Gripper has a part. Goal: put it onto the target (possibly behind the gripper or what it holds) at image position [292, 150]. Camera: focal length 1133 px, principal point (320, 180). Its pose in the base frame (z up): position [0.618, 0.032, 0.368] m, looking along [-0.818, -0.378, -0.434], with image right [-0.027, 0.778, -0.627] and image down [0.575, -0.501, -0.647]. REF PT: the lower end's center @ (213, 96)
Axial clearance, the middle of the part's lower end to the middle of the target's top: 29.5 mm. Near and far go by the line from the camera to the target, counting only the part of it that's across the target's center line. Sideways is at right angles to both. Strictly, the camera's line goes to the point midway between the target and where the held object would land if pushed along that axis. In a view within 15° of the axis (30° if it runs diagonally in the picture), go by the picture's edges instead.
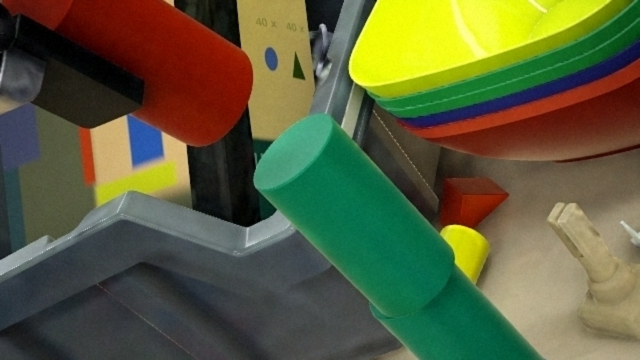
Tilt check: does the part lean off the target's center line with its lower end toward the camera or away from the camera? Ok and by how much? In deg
Away, 21°

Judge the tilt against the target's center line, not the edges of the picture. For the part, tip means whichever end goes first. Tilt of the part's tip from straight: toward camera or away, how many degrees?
Away, 21°

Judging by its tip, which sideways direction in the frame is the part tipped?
Right

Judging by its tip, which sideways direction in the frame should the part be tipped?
Left

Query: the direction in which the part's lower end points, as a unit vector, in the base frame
[-0.40, 0.04, -0.91]

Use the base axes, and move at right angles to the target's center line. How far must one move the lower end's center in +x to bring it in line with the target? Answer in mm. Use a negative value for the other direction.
-6

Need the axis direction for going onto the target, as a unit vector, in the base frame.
[0.00, 0.00, -1.00]

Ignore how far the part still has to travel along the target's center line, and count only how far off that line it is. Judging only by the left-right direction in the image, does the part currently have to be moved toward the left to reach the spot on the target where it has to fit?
No

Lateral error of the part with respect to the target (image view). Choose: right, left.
Left

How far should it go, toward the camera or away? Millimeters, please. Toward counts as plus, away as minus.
-4 mm

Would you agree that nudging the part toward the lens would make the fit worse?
Yes
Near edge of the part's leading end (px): (240, 118)
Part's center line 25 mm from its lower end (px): (145, 57)
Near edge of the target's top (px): (307, 166)
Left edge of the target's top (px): (254, 187)
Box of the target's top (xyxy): [252, 112, 332, 190]
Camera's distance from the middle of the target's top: 32.1 cm
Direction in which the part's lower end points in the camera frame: [0.62, 0.34, 0.71]
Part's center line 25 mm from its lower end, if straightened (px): (148, 30)
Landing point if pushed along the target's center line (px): (283, 167)
